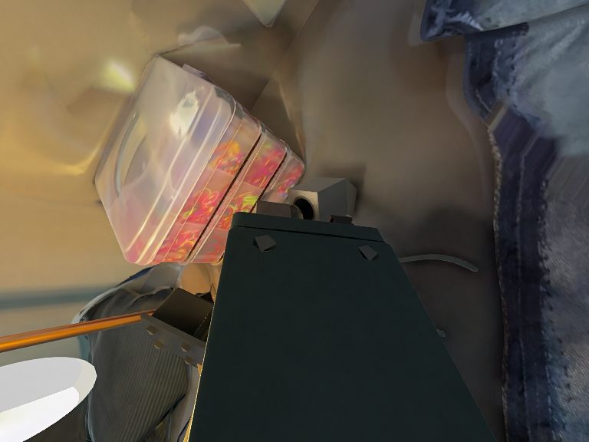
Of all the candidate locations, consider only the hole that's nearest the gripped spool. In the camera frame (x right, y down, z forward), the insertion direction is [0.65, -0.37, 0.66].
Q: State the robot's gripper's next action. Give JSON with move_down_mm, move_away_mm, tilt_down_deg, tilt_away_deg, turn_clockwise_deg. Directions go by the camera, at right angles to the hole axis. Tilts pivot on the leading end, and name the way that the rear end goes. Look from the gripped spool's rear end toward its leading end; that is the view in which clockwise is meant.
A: {"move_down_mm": 0.0, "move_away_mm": -5.3, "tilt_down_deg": -1, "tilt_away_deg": -1, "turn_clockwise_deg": 0}
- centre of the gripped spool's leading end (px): (294, 215)
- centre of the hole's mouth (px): (303, 211)
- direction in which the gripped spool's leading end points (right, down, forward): [0.66, -0.38, 0.64]
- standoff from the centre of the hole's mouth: 0.7 cm
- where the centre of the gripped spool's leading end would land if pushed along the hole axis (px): (299, 213)
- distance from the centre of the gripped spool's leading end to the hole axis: 0.5 cm
